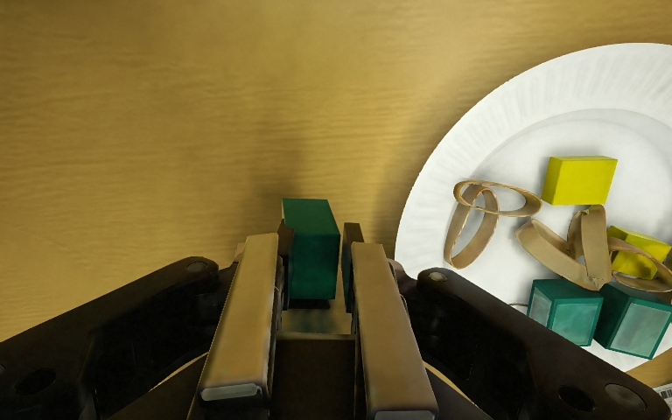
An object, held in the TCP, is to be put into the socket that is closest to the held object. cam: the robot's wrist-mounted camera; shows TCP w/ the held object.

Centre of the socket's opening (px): (297,286)
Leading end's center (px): (306,276)
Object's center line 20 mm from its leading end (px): (306,242)
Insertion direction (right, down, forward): [-0.04, 0.94, 0.34]
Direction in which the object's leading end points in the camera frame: [-0.04, 0.87, 0.49]
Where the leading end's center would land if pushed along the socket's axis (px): (306,286)
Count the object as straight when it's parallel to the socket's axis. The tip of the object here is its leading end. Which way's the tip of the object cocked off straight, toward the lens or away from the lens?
Away
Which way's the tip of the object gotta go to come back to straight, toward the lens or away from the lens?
Toward
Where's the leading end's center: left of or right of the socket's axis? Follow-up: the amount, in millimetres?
4.5 mm right
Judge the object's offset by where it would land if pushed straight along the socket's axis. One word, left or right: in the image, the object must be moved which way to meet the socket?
left
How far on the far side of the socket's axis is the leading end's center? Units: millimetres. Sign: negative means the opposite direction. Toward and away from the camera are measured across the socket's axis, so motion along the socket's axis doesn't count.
-0.5
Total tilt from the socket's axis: 10°
